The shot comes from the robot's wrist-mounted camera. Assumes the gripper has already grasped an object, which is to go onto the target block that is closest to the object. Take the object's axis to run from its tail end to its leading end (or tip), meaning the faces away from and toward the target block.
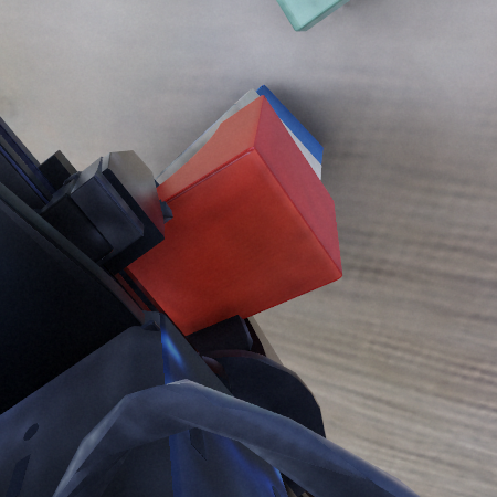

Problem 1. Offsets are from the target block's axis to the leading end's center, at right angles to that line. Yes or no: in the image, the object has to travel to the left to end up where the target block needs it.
Yes
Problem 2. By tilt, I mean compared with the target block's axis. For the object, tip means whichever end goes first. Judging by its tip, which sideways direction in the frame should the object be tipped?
Right
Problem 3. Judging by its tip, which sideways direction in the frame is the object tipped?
Left
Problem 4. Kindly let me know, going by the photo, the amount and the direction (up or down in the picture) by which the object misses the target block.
Up, 6.1 mm
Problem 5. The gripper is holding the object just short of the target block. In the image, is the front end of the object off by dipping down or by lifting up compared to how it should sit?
up
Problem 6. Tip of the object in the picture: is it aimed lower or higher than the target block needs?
higher
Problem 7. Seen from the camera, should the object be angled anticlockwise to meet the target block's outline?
Yes
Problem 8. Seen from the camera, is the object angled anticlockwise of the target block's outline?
No
